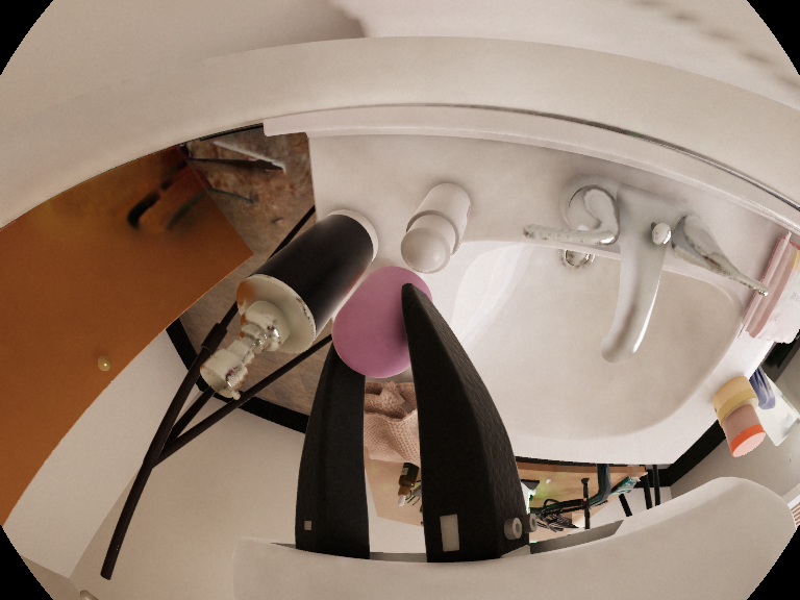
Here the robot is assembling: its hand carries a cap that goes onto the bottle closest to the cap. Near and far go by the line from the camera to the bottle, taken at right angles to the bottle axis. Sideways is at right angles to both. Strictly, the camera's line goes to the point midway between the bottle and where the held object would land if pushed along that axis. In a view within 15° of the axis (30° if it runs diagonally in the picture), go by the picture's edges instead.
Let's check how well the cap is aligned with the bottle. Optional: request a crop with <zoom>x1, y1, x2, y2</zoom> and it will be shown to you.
<zoom>330, 210, 490, 370</zoom>
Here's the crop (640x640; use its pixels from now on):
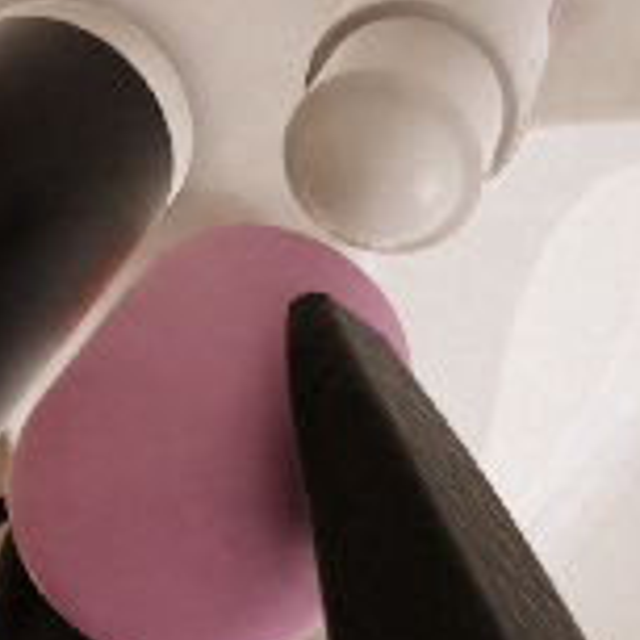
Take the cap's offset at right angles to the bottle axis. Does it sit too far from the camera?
Yes.
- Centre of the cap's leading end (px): (263, 362)
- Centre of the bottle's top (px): (364, 198)
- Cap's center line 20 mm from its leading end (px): (214, 449)
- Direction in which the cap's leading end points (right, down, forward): [0.25, -0.47, 0.84]
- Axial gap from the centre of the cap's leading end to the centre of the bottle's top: 34.0 mm
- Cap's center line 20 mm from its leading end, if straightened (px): (211, 463)
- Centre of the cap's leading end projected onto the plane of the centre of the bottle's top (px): (331, 230)
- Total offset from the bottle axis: 7.5 mm
